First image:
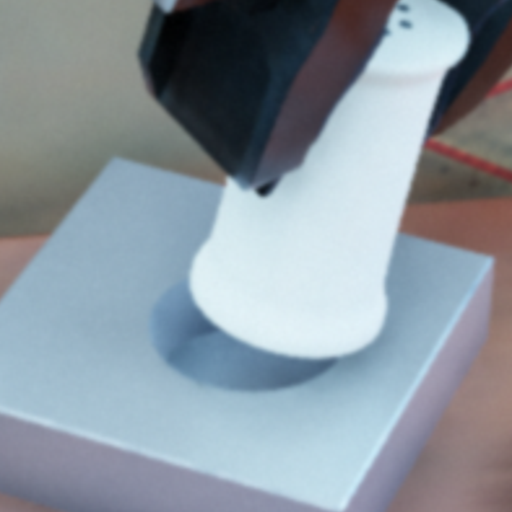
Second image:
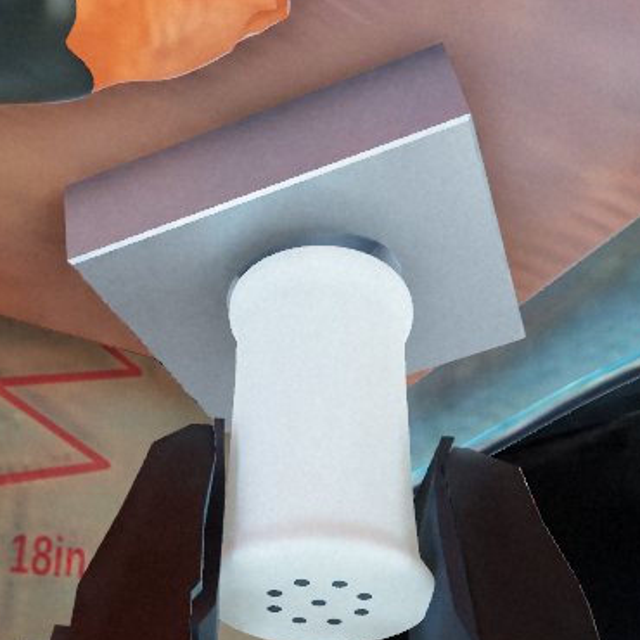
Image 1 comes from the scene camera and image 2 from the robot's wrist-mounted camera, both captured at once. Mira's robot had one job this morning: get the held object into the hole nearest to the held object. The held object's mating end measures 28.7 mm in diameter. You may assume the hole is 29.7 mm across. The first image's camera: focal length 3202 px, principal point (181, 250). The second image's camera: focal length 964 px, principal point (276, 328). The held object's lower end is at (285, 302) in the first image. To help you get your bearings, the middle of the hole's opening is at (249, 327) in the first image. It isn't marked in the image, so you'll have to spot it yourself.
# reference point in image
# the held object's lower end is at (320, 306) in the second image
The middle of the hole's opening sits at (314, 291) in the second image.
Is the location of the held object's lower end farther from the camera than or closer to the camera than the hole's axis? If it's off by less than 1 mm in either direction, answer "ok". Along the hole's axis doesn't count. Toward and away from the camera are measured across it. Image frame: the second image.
Closer
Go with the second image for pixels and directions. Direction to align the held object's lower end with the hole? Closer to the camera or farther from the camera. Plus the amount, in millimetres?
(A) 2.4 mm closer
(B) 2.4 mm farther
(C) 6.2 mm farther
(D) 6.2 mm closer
C
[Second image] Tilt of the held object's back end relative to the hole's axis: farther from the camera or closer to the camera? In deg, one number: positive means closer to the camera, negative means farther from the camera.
6.9
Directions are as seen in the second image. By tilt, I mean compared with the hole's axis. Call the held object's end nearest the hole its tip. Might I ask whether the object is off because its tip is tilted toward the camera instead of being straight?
No
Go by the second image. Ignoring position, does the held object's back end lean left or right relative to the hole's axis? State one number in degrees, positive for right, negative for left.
-10.0
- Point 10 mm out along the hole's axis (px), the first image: (251, 273)
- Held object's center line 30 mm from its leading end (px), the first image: (332, 128)
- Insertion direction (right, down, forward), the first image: [-0.01, 0.79, 0.61]
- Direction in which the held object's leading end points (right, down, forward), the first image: [-0.20, 0.82, 0.53]
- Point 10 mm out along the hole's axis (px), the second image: (325, 340)
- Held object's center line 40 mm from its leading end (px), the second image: (319, 535)
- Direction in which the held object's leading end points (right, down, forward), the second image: [0.03, -0.77, 0.64]
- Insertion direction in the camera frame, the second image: [-0.16, -0.81, 0.57]
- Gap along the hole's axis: 7.7 mm
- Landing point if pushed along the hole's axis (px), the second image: (312, 269)
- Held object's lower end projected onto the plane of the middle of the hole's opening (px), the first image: (284, 343)
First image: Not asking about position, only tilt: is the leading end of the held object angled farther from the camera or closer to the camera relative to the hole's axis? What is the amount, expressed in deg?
Closer, 5.1°
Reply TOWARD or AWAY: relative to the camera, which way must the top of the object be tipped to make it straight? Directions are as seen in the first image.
TOWARD
